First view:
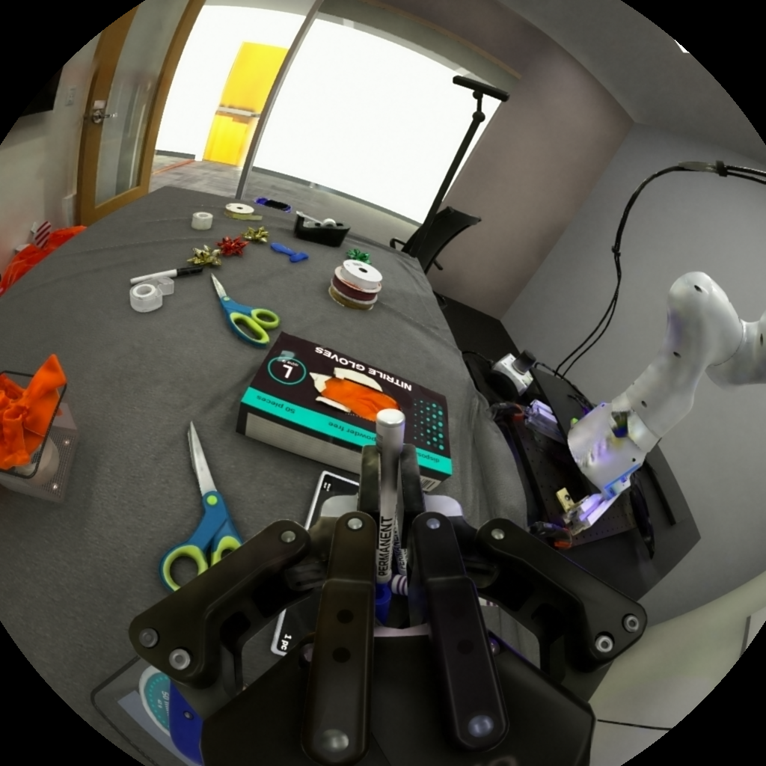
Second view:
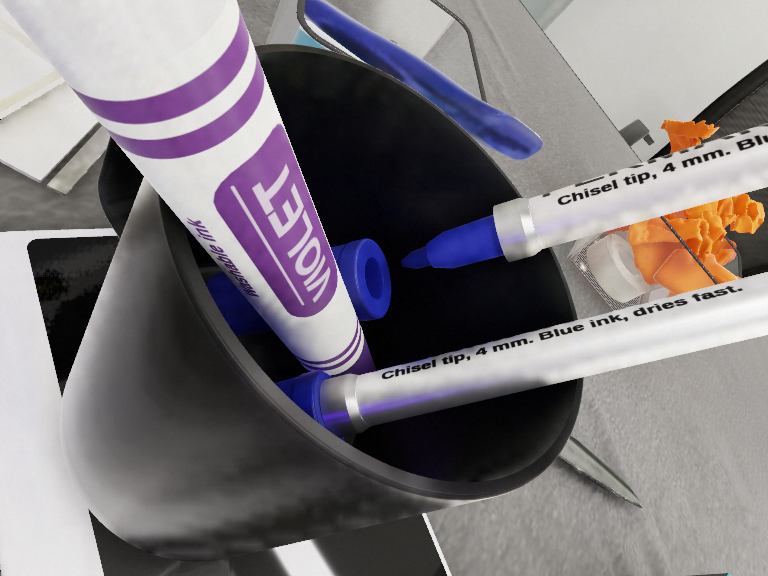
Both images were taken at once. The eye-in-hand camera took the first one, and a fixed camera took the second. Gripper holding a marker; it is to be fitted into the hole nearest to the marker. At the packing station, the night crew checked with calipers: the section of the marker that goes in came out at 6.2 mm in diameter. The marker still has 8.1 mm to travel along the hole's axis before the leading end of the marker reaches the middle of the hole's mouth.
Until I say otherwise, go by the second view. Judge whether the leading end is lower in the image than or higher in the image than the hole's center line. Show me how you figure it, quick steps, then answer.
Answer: Leading end at x=402, y=263, hole at x=374, y=278
Gap along the axis ≈ 8.1 mm
Pushed straight in, it lands at x=370, y=269
Its miss has a component of 9.6 px up in the image
Scale that way ≈ 4.29 px/mm
Offset = 9.6 / 4.29 = 2.2 mm
Answer: higher
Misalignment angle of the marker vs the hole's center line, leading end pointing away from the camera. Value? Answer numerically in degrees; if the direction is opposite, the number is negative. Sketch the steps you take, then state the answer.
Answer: Leading end at x=402, y=263
50 mm back along its center line: x=644, y=193
If it were straight, that would be at x=650, y=219
The difference has a component of 0.6 px away from the camera
At about 0.54 px/mm, that's 0.6 / 0.54 = 1.1 mm
Its back end leans asin(1.1 / 50) = 1° that way, so its leading end points toward the camera
Answer: -1
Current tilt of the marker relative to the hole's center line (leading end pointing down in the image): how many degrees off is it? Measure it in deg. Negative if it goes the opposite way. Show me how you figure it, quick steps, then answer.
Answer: Leading end at x=402, y=263
50 mm back along its center line: x=644, y=193
If it were straight, that would be at x=650, y=219
The difference has a component of 26.6 px up in the image
At about 5.39 px/mm, that's 26.6 / 5.39 = 4.9 mm
Its back end leans asin(4.9 / 50) = 6° that way, so its leading end points down in the image
Answer: 6
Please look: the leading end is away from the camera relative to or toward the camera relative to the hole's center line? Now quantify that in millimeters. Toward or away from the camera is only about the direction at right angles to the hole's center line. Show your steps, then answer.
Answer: The second view: leading end at x=402, y=263, hole at x=374, y=278
The first view: leading end at x=380, y=590, hole at x=377, y=593
Let g be the gap along the axis, d the offset away from the second view's camera, and s the offset downward in the second view
s ≈ -2.2 mm
In the second view it looks 6.6 mm out along the axis: 0.91 g + 0.42 d = 6.6
In the first view it looks 1.9 mm across the axis (right is positive): -0.99 d - 0.11 s = 1.9
Solving: g = 8.0 mm, d = -1.7 mm
Answer: 1.7 mm toward
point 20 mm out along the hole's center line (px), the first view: x=378, y=578
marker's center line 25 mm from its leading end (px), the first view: x=381, y=573
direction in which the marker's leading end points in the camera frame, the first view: [-0.03, 0.89, 0.45]
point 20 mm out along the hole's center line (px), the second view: x=456, y=264
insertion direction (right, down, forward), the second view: [-0.90, 0.15, 0.40]
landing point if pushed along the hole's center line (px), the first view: x=379, y=595
